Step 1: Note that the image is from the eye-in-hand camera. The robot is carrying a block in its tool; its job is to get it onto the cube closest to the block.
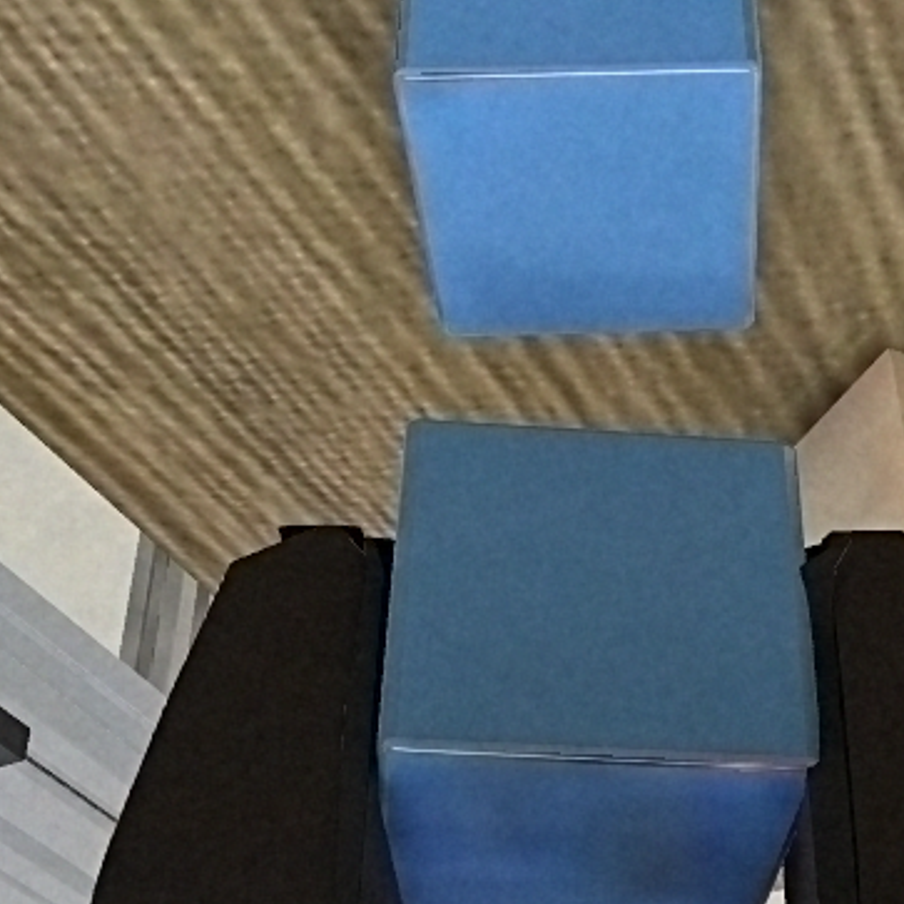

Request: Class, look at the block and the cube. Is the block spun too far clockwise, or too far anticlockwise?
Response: clockwise

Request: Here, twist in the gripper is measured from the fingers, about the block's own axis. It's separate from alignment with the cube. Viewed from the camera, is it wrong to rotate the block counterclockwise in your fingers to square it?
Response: No

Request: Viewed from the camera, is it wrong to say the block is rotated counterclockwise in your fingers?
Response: Yes

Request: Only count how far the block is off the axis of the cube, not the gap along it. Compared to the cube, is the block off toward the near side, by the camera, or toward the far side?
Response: Toward the far side, 11.3 mm.
